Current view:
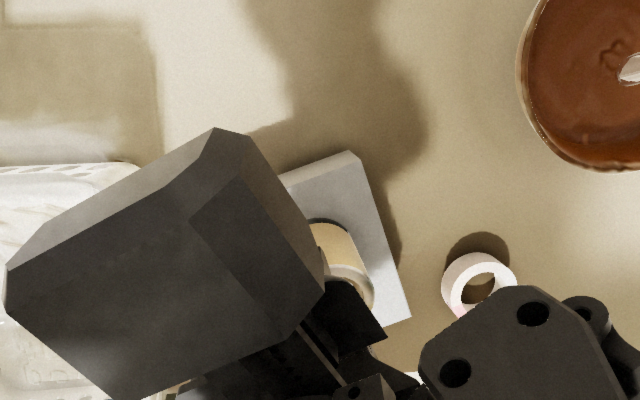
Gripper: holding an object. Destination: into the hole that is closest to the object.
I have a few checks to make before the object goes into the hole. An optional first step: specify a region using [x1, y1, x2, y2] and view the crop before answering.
[260, 160, 400, 300]
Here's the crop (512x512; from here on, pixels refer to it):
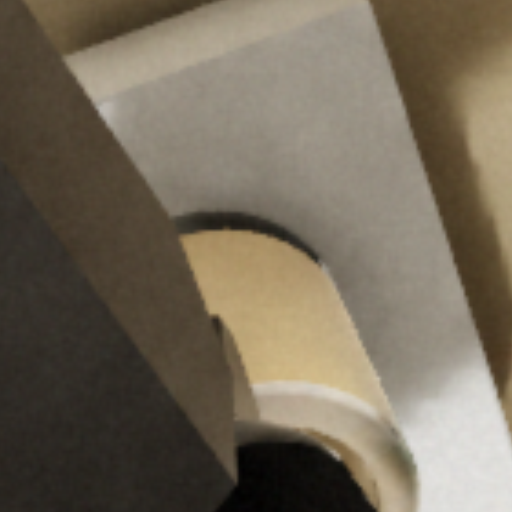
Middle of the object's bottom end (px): (214, 350)
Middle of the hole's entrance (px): (212, 339)
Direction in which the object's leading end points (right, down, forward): [-0.17, -0.42, 0.89]
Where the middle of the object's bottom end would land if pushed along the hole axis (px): (206, 323)

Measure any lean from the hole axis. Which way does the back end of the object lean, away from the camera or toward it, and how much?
Away from the camera, 11 degrees.

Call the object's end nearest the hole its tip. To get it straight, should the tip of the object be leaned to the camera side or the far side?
Lean it 11° to the far side.

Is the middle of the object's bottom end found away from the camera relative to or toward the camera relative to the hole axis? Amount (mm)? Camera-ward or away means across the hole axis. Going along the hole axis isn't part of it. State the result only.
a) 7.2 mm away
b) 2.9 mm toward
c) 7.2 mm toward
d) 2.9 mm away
b

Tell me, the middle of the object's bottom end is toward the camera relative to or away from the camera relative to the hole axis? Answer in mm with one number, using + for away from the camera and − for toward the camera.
-2.9
